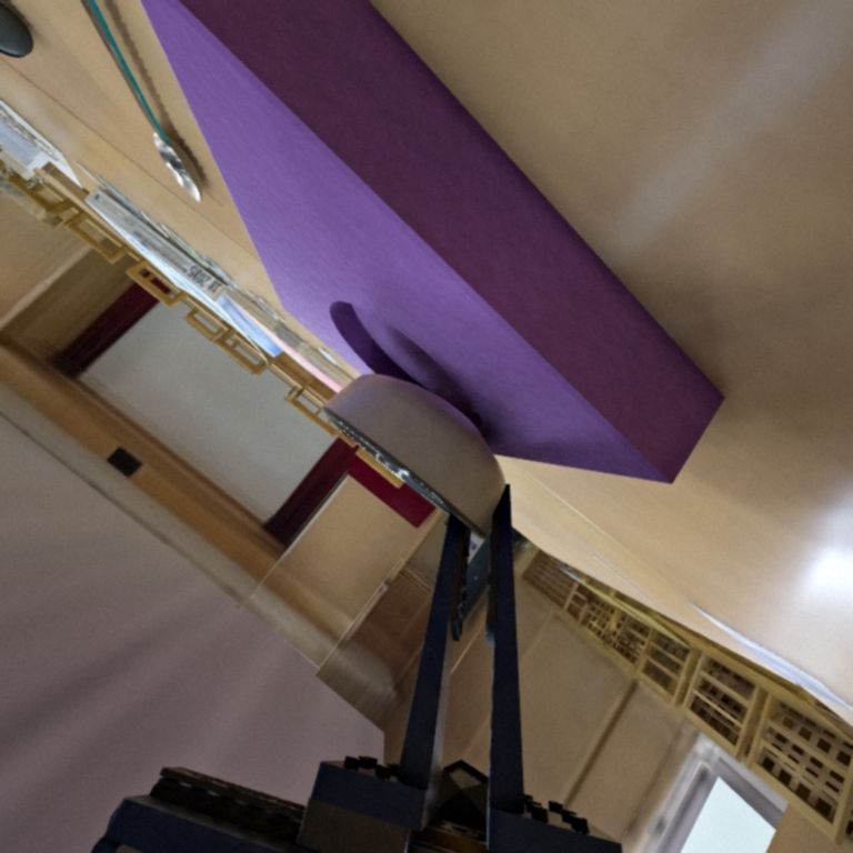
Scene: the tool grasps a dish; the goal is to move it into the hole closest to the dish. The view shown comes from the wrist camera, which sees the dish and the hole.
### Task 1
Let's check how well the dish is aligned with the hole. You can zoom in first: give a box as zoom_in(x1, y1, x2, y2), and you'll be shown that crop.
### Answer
zoom_in(210, 200, 660, 650)
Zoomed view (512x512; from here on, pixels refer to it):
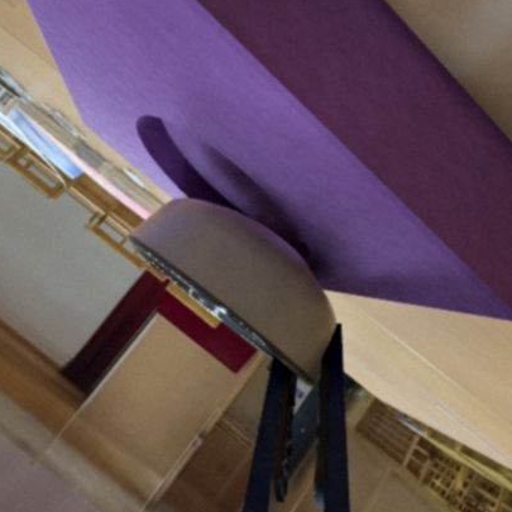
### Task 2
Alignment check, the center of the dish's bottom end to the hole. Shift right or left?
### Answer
Left
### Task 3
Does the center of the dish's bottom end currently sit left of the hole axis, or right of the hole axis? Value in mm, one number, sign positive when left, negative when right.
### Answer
-25.7
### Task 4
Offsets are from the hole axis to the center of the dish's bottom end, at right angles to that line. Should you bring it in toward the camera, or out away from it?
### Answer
In toward the camera
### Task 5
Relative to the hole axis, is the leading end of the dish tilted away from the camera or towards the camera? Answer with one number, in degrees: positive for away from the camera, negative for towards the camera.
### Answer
1
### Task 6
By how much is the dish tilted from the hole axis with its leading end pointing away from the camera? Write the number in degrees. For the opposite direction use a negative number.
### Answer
1
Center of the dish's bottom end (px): (267, 246)
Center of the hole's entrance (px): (221, 200)
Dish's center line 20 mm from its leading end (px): (237, 284)
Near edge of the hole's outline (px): (234, 163)
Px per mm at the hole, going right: 2.6
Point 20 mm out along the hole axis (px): (189, 239)
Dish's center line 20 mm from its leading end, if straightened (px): (237, 284)
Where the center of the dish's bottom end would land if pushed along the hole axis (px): (269, 243)
